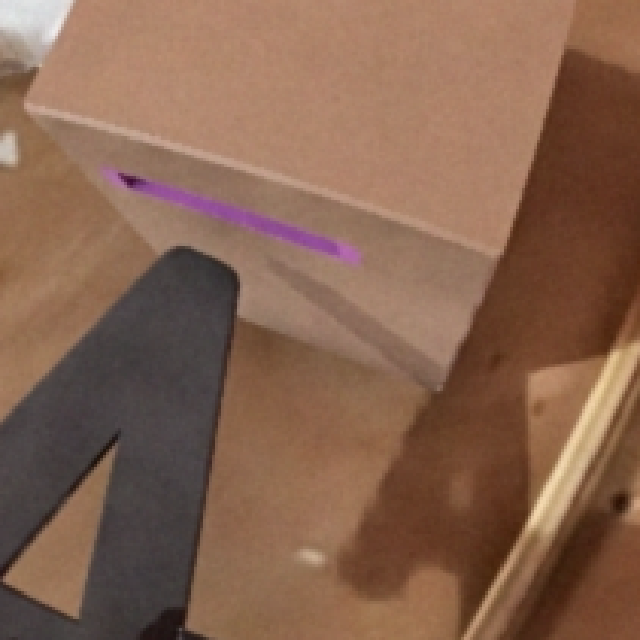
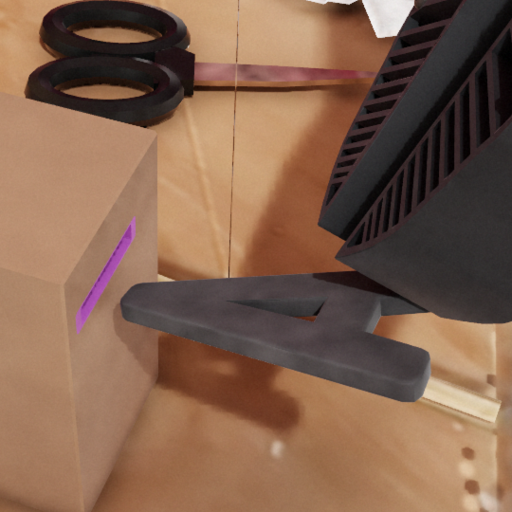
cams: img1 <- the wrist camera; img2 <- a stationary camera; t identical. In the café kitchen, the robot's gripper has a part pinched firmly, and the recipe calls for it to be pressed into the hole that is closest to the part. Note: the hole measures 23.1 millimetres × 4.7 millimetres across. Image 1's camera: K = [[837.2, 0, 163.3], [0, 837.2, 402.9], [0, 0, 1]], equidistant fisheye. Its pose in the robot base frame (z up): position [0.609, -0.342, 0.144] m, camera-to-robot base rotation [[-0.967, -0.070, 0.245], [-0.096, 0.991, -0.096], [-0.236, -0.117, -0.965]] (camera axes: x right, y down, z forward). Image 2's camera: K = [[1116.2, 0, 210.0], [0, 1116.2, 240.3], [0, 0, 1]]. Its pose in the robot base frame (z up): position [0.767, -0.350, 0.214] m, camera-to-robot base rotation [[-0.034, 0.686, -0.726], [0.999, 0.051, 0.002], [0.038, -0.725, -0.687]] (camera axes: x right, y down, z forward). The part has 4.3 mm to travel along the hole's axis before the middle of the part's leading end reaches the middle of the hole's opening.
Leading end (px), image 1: (207, 261)
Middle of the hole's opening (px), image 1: (226, 212)
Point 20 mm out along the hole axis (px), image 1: (146, 404)
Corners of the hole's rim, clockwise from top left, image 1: (115, 171), (337, 242), (340, 257), (129, 188)
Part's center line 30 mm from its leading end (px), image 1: (72, 530)
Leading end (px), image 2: (126, 301)
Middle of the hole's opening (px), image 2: (107, 273)
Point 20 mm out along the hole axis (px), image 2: (210, 302)
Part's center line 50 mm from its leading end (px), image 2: (394, 325)
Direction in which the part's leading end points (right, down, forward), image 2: [-0.92, -0.06, 0.38]
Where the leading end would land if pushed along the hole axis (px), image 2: (105, 294)
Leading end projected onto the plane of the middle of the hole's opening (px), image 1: (223, 223)
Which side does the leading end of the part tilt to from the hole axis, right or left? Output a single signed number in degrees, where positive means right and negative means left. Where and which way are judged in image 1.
3.8
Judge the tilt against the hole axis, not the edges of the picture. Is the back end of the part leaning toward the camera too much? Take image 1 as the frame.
Yes
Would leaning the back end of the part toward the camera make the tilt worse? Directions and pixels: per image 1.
Yes
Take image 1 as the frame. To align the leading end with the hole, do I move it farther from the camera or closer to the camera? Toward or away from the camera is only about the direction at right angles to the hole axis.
Closer
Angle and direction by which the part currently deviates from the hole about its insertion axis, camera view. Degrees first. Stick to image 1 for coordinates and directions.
14.7° clockwise
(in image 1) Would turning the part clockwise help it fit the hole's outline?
No.
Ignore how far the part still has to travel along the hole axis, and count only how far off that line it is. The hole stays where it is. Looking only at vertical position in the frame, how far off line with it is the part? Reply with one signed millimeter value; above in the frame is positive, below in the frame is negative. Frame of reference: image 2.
-3.9 mm
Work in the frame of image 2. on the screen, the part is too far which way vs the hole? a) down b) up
a
